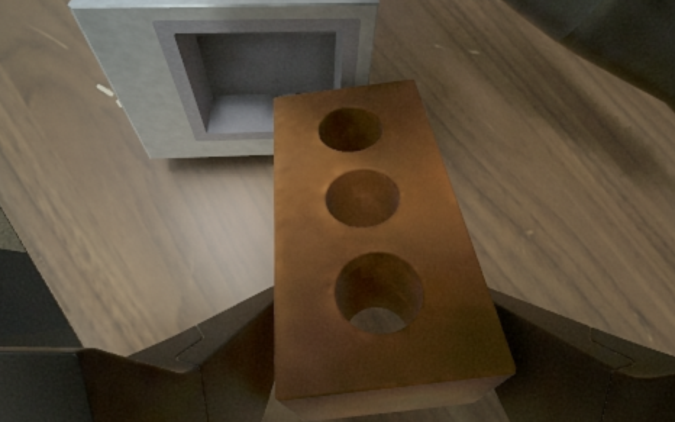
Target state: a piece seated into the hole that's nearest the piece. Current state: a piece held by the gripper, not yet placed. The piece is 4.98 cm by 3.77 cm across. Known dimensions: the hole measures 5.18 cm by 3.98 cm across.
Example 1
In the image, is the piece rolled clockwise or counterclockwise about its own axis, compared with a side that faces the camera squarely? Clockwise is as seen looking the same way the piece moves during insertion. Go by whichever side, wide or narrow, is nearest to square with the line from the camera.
Clockwise
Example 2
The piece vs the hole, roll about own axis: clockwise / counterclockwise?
Counterclockwise
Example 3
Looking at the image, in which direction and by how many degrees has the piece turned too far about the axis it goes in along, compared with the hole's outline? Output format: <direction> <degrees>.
counterclockwise 7
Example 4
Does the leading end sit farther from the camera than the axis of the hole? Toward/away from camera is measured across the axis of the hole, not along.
Yes
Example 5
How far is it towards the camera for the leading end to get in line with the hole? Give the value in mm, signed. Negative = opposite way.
18.2
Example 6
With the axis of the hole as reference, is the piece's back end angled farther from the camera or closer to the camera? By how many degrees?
1° closer
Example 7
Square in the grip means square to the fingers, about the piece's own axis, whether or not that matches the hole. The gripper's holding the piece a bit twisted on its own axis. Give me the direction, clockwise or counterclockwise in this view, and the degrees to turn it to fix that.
Clockwise, 2°
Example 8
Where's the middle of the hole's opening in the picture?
(267, 88)
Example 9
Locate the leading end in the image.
(346, 128)
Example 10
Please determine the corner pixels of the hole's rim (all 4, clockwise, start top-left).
(173, 33), (343, 31), (338, 129), (206, 133)
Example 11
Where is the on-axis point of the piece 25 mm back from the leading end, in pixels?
(354, 176)
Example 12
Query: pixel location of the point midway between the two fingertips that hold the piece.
(369, 304)
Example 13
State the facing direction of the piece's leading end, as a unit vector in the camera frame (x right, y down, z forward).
[-0.09, -0.83, 0.56]
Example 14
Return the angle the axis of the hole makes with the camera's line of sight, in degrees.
36
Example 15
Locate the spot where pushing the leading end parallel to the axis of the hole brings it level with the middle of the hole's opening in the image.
(345, 124)
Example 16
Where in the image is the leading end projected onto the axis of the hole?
(267, 93)
